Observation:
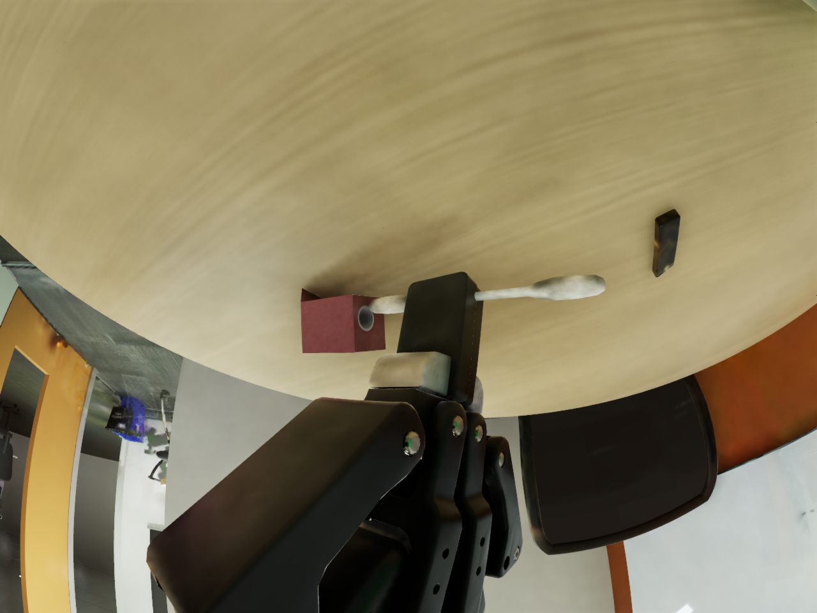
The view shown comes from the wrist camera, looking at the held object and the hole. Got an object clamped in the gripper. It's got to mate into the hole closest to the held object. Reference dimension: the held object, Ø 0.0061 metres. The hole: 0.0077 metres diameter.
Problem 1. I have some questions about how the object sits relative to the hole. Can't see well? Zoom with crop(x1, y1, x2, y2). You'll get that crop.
crop(330, 250, 430, 350)
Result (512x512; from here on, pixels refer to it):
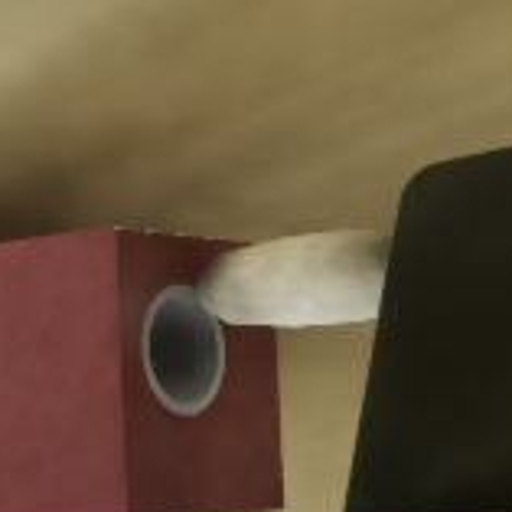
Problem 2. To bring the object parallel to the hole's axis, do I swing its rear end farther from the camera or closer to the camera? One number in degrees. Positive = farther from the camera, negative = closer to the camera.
6
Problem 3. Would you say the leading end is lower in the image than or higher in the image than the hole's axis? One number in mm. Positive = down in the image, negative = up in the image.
-4.1
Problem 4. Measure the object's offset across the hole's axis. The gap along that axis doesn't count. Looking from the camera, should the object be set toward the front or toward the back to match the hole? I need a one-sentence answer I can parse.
It should be set toward the front.
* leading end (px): (207, 289)
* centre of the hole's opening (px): (184, 349)
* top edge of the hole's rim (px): (178, 295)
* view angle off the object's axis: 46 deg
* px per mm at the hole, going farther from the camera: 8.8
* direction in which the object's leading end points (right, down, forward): [-0.78, 0.07, 0.62]
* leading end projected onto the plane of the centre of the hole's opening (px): (199, 290)
